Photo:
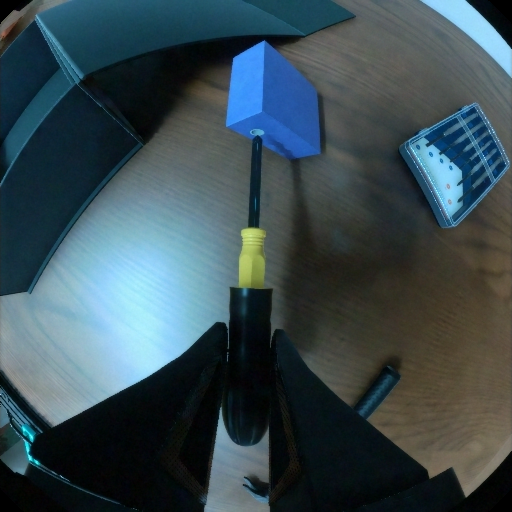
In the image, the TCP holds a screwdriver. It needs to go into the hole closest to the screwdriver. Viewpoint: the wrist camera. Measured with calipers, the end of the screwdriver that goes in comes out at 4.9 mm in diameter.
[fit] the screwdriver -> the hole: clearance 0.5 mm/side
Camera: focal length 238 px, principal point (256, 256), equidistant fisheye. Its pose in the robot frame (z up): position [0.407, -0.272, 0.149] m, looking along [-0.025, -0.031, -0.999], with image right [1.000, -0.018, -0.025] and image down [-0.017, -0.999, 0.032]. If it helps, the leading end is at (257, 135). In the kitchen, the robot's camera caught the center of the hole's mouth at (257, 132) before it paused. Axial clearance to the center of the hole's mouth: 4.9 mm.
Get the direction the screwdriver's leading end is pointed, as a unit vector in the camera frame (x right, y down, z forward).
[0.04, -0.99, 0.10]

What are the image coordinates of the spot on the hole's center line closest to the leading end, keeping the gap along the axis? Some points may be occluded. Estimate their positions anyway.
(256, 140)

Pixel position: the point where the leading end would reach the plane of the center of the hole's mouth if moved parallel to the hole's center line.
(258, 126)

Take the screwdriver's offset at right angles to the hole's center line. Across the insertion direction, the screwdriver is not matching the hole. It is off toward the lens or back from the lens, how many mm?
Toward the lens, 6 mm.

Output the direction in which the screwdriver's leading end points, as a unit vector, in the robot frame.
[0.05, 0.99, -0.13]

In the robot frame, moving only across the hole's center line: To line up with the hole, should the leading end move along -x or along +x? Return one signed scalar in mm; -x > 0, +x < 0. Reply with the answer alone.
1

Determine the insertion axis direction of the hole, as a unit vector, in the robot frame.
[0.06, 1.00, 0.00]

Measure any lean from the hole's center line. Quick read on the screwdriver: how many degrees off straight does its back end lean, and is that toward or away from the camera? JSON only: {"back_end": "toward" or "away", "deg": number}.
{"back_end": "toward", "deg": 8}

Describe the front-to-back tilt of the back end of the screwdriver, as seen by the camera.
Leaning toward the camera

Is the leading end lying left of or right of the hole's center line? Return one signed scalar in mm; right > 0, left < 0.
0

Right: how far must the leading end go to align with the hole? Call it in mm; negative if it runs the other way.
0
